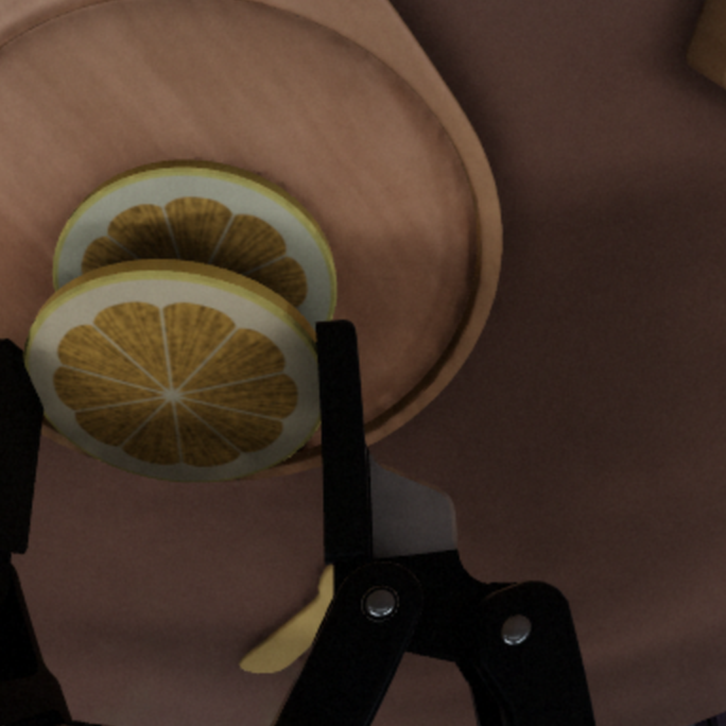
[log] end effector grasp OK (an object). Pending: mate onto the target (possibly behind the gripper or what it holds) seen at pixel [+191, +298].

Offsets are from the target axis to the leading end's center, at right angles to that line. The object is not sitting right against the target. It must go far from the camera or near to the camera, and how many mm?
Near to the camera, by 8.9 mm.
